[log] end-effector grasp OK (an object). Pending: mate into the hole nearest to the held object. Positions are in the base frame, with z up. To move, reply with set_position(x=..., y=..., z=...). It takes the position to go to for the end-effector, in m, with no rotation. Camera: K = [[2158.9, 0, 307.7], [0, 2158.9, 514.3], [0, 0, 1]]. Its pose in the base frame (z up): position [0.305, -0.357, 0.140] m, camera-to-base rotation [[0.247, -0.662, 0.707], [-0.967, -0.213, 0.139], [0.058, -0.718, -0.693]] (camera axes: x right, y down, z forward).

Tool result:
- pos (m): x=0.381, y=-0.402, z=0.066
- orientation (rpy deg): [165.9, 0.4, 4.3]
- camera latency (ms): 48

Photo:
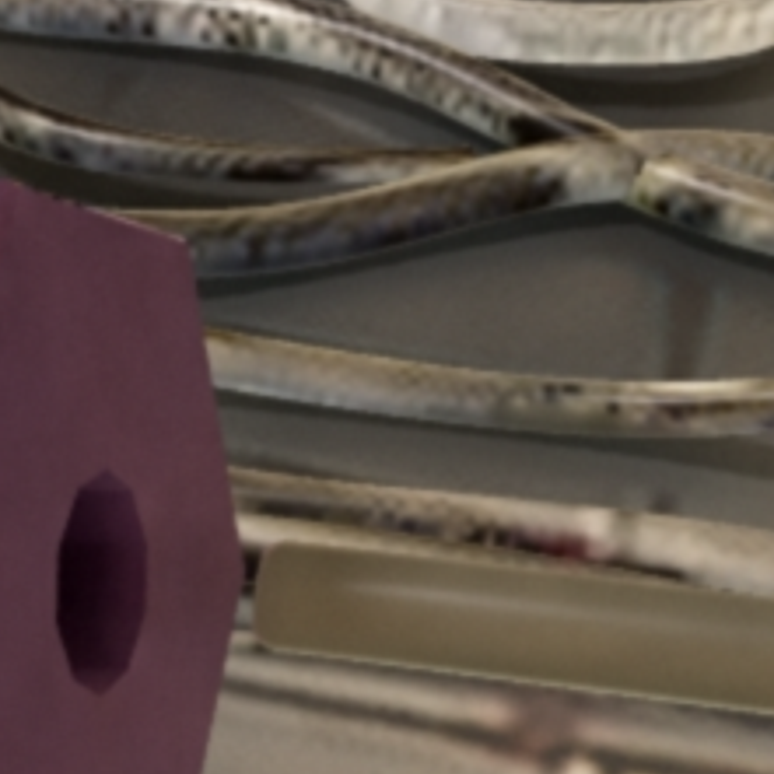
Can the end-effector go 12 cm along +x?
set_position(x=0.501, y=-0.402, z=0.066)
